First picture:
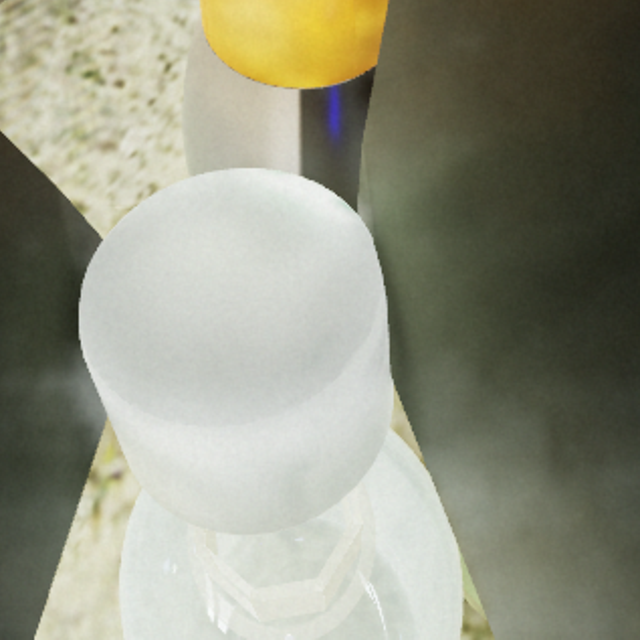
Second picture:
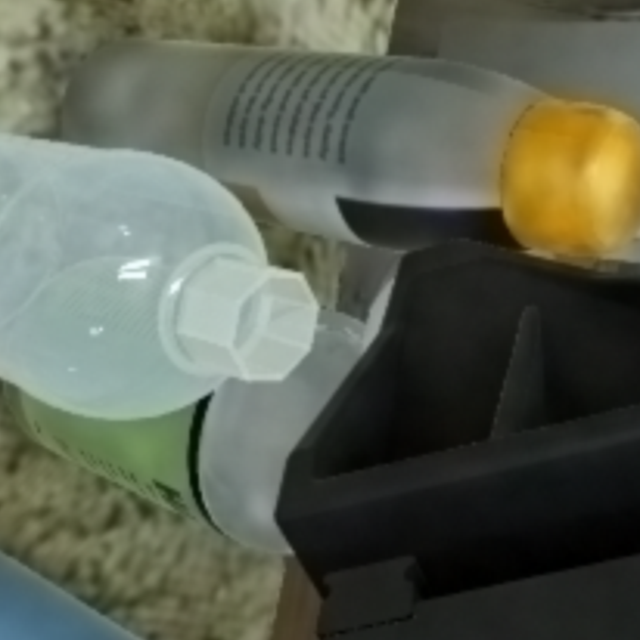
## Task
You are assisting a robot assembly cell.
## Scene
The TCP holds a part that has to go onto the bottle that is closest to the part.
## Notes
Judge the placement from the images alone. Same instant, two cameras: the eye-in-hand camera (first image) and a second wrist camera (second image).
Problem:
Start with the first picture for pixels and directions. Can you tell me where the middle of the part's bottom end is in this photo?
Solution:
[254, 387]

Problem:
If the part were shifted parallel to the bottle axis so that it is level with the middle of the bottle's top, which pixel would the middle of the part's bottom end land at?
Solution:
[272, 475]

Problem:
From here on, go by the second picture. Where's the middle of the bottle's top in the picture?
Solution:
[275, 326]

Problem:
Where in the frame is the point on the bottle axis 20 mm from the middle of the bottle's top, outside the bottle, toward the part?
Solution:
[347, 346]

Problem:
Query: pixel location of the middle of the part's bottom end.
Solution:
[409, 351]

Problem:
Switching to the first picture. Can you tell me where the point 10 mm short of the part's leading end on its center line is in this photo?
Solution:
[241, 332]

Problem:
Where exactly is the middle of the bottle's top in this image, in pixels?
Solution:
[274, 499]

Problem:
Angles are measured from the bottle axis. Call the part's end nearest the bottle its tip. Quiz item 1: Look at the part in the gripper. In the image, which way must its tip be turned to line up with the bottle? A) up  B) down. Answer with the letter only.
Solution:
A

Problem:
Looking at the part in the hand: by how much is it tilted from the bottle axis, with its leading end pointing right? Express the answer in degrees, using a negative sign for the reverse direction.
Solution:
3

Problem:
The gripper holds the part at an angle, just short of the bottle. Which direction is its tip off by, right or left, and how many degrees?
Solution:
Right, 3 degrees

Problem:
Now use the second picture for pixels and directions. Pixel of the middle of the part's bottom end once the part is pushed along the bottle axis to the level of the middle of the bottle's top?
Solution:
[285, 316]

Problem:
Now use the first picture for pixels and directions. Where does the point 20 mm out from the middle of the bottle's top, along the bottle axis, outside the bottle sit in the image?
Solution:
[264, 454]

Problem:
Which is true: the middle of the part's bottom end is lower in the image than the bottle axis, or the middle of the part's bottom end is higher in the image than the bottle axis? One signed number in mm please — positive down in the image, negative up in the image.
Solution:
-2.9
